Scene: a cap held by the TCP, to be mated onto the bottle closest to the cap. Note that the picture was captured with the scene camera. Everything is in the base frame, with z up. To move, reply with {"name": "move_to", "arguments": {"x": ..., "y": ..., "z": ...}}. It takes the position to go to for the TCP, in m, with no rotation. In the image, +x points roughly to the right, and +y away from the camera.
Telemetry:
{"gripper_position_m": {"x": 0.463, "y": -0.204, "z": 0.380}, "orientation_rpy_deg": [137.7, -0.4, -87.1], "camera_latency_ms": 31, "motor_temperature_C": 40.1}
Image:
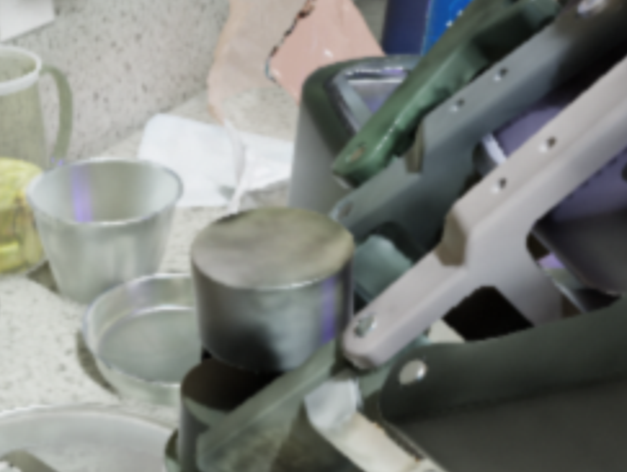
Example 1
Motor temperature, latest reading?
40.1 C
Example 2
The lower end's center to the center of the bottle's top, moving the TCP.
{"name": "move_to", "arguments": {"x": 0.457, "y": -0.205, "z": 0.365}}
